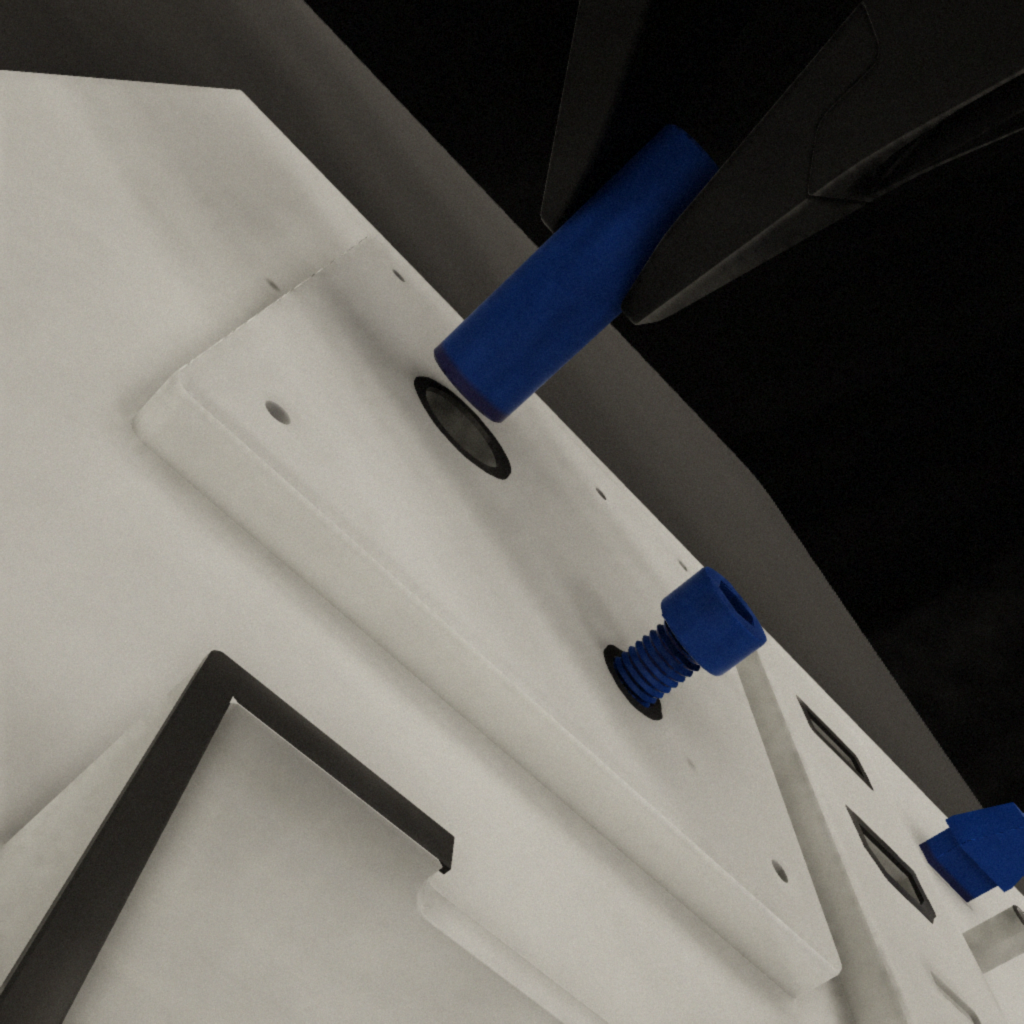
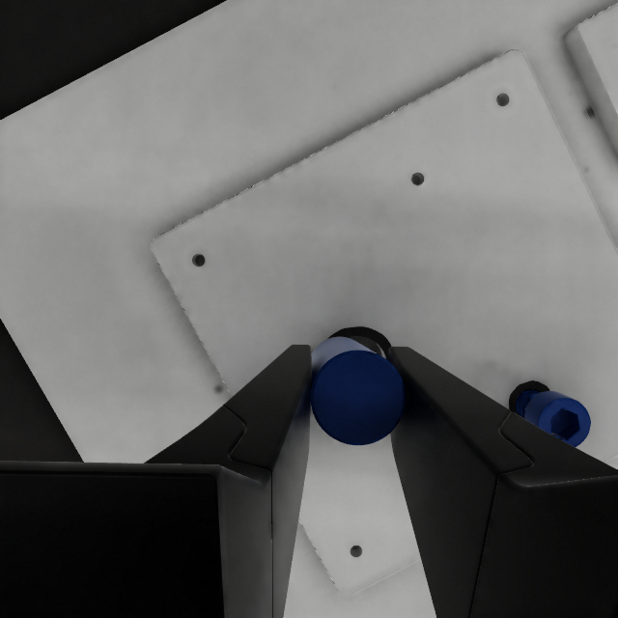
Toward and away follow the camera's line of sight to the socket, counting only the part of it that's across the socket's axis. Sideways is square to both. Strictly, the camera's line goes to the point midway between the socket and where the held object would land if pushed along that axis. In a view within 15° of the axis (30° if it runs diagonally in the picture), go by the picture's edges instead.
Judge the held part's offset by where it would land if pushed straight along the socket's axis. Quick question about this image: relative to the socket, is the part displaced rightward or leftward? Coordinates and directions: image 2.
It's displaced leftward.
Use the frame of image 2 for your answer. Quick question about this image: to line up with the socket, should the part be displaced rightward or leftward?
It should be displaced rightward.
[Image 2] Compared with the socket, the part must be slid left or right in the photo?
Right
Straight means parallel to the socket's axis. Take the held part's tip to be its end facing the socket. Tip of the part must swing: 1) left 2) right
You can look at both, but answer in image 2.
1
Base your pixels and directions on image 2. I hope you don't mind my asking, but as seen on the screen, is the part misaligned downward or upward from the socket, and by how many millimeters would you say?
Upward, 1 mm
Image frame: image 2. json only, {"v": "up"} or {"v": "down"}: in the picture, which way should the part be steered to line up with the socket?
{"v": "down"}
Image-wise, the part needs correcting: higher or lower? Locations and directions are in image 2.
Lower
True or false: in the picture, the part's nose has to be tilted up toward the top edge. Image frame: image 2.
True
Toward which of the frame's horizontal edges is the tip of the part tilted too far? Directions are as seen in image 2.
Toward the bottom edge
